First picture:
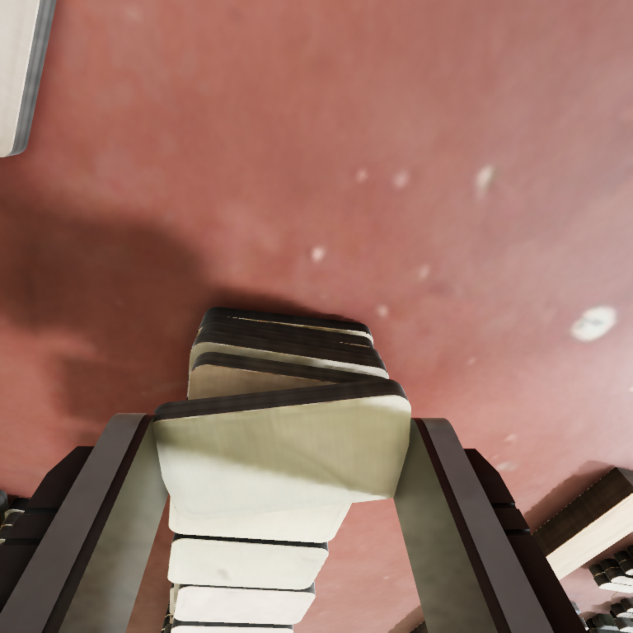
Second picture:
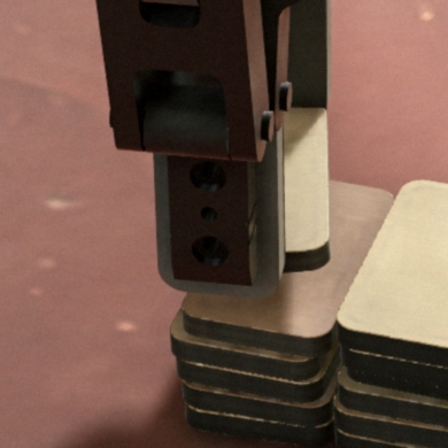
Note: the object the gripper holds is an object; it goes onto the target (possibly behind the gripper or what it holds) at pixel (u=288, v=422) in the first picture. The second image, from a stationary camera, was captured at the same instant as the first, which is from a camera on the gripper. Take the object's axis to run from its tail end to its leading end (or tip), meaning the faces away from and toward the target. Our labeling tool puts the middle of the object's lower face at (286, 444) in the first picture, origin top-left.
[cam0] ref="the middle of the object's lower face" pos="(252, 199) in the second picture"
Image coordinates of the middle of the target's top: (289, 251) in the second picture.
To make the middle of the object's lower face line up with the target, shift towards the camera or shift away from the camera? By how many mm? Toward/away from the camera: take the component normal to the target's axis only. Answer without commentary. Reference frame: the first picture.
Away, 6.7 mm

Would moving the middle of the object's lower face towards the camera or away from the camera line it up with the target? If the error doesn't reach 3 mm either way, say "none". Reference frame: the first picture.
Away

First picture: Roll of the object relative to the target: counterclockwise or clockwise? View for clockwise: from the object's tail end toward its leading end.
Counterclockwise

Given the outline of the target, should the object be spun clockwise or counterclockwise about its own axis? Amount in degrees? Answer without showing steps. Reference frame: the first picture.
Clockwise, 18 deg

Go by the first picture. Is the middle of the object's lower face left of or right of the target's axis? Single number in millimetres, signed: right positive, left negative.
-0.4

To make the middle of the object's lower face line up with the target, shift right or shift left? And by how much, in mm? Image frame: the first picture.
Right, 0.4 mm

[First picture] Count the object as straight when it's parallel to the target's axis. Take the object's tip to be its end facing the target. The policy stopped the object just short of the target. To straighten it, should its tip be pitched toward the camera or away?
Its tip should be pitched toward the camera.

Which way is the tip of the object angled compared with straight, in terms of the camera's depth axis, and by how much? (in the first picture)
Away from the camera, 4°

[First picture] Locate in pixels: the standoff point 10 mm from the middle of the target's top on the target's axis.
(288, 458)

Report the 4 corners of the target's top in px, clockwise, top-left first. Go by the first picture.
(188, 361), (402, 391), (364, 468), (183, 450)

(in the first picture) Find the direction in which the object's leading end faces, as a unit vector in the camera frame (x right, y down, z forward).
[-0.07, -0.47, 0.88]

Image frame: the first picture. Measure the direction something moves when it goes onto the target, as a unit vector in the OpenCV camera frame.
[-0.06, -0.53, 0.85]

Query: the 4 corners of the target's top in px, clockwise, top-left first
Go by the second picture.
(256, 166), (401, 191), (326, 341), (173, 313)

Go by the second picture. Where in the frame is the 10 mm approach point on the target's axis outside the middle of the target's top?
(288, 207)

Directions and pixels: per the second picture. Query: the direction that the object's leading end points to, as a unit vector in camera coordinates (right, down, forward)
[0.10, 0.82, 0.56]

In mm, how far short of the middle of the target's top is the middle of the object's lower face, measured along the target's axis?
11.7 mm

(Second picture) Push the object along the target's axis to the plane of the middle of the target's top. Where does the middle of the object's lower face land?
(253, 250)

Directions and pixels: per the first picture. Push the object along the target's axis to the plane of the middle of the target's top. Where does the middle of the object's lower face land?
(287, 402)

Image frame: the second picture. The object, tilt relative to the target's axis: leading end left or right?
Right

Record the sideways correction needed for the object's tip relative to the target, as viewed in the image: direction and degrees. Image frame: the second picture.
Left, 4°

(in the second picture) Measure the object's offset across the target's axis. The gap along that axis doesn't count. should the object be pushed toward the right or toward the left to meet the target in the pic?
toward the right

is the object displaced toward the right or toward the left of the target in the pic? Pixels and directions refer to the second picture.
toward the left
